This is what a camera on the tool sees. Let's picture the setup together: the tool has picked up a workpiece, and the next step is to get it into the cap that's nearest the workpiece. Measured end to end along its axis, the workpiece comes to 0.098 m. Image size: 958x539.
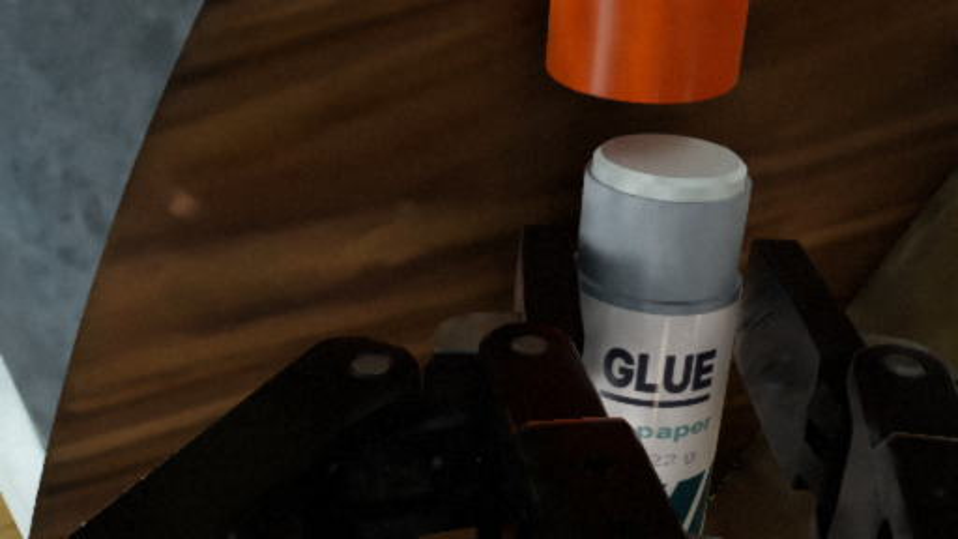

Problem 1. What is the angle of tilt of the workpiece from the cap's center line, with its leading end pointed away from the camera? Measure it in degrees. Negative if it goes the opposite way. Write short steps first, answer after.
Leading end at (670, 153)
30 mm back along its center line: (647, 334)
If it were straight, that would be at (649, 328)
The difference has a component of 6.4 px toward the camera
At about 3.2 px/mm, that's 6.4 / 3.2 = 2.0 mm
Its back end leans asin(2.0 / 30) = 4° that way, so its leading end points away from the camera
Answer: 4
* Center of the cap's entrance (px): (641, 72)
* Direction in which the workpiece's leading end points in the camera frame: [0.05, -0.91, -0.41]
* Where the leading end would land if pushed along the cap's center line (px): (679, 77)
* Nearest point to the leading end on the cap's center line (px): (633, 148)
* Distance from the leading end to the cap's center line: 5.6 mm
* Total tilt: 4°
